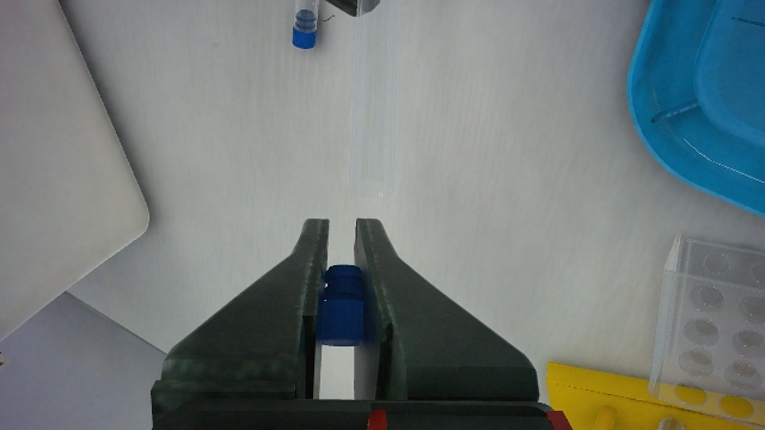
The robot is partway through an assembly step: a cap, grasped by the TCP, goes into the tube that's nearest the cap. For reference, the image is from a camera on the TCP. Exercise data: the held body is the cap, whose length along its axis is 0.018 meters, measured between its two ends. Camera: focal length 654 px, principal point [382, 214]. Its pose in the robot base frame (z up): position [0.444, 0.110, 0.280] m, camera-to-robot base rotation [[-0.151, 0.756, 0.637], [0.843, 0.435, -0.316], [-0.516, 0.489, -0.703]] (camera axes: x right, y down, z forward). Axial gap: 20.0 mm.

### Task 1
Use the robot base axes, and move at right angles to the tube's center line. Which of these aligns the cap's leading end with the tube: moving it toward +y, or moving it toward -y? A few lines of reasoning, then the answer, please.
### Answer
Move to the right ≈ 5.8 mm, along [-0.09, 0.85, -0.52]
Move away from the viewer ≈ -2.9 mm, along [0.88, -0.18, -0.45]
y: 5.8 × 0.85 + -2.9 × -0.18 = 5.5 mm
Final answer: +y
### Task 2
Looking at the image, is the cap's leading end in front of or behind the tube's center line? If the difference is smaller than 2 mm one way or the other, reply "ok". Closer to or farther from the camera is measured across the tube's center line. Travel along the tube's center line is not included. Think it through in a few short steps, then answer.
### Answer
Leading end at [344, 268], tube at [371, 189]
Gap along the axis ≈ 20.0 mm
Pushed straight in, it lands at [348, 192]
Its miss has a component of 4.7 px away from the viewer
Scale that way ≈ 1.6 px/mm
Offset = 4.7 / 1.6 = 2.9 mm
Final answer: Behind
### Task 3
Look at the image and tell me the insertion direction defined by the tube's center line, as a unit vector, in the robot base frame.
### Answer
[-0.47, -0.50, -0.73]
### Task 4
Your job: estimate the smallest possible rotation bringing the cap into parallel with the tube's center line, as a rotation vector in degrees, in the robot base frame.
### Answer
[2, -2, 0]
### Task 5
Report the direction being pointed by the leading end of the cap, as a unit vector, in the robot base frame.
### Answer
[-0.49, -0.52, -0.70]
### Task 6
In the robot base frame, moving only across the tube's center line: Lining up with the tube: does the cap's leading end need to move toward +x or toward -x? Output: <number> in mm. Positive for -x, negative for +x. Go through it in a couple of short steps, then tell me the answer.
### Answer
Move to the right ≈ 5.8 mm, along [-0.09, 0.85, -0.52]
Move away from the viewer ≈ -2.9 mm, along [0.88, -0.18, -0.45]
x: 5.8 × -0.09 + -2.9 × 0.88 = -3.1 mm
Final answer: 3.1
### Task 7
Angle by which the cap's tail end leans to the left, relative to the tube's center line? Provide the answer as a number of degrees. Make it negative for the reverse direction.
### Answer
-2
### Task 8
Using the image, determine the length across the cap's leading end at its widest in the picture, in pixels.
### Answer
42 px
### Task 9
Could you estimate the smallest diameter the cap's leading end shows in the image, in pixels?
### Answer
11 px
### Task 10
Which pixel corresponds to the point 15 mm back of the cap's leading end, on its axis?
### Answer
[343, 330]
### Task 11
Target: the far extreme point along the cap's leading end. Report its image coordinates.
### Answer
[344, 273]
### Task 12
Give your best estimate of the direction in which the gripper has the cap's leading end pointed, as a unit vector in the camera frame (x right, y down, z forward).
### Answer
[0.00, -0.94, 0.34]
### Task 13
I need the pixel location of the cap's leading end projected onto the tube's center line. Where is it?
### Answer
[368, 266]
